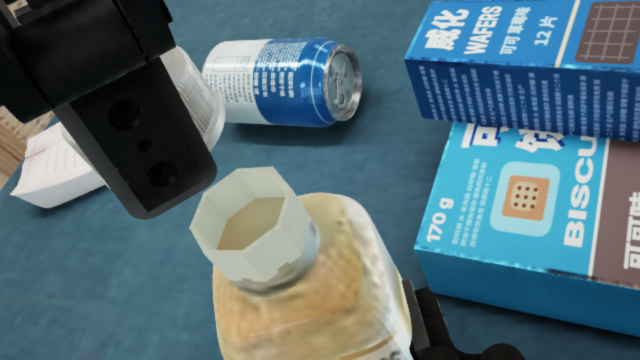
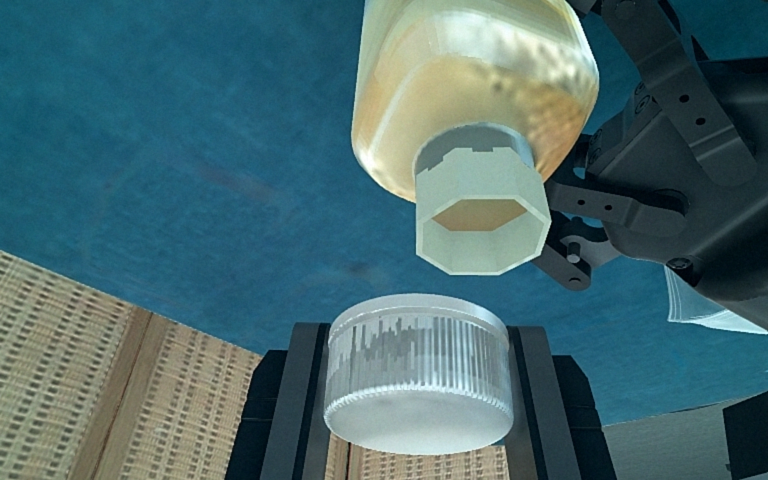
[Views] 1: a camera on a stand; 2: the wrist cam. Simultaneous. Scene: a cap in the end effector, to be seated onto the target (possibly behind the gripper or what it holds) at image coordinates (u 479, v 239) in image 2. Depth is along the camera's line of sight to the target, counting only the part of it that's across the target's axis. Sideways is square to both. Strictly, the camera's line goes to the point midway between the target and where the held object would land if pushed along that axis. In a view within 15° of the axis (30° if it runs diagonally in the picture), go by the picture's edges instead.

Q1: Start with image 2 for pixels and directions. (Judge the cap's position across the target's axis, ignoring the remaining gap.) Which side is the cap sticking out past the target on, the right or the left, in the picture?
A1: left

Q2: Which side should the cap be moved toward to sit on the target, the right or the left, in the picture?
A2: right

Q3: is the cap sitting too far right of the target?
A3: no

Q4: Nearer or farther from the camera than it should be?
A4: farther

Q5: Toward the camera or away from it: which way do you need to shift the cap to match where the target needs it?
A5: Toward

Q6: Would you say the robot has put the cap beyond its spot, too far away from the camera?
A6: Yes
